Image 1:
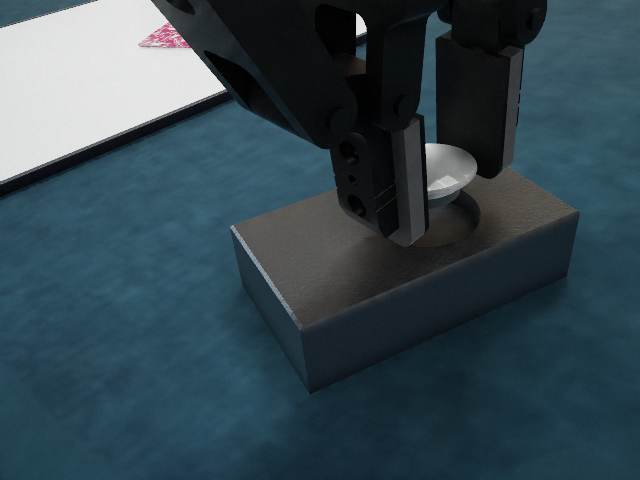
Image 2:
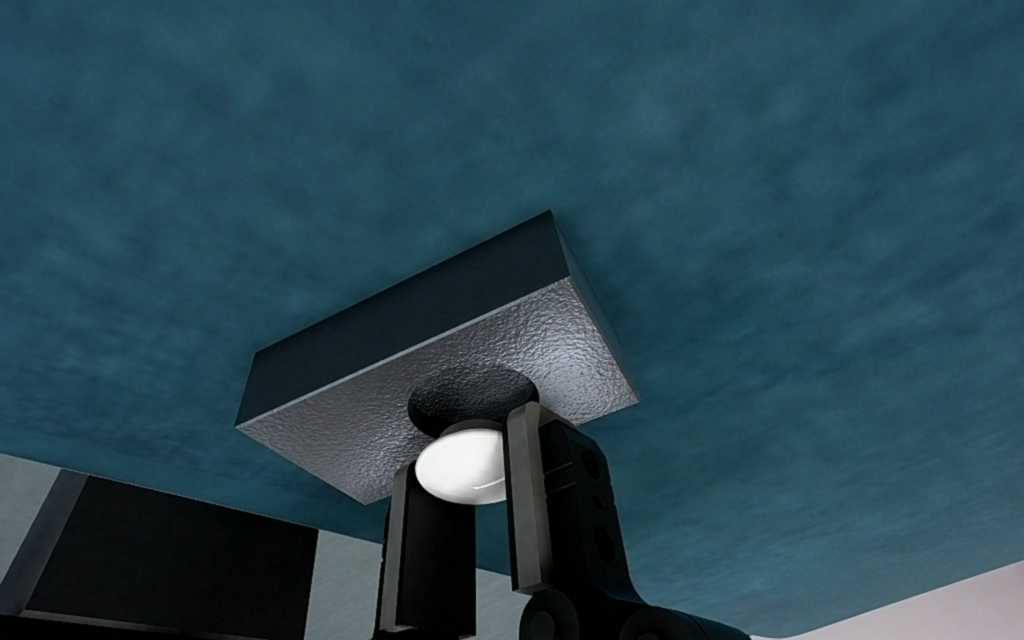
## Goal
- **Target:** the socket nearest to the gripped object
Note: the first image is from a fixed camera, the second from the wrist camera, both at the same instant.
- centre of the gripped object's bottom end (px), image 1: [425, 191]
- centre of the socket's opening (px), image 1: [423, 212]
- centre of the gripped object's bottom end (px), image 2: [477, 444]
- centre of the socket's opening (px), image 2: [474, 407]
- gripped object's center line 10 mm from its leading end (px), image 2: [478, 480]
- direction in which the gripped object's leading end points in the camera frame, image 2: [-0.06, -0.66, 0.75]
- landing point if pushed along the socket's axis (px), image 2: [474, 413]
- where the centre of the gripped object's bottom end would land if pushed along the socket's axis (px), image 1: [424, 217]

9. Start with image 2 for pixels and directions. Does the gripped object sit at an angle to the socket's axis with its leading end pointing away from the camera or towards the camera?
away

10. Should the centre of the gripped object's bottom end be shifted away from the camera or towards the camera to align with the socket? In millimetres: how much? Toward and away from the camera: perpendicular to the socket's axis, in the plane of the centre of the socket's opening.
towards, 3 mm

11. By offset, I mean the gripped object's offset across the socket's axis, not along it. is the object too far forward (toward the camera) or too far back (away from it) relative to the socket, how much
too far back, 3 mm

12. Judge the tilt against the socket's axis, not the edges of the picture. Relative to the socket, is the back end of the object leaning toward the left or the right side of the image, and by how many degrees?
Toward the left side, 3 degrees

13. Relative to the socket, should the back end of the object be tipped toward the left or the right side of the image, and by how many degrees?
Toward the right side, 3 degrees

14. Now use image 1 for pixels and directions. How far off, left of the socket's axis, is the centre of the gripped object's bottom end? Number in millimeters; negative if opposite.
0
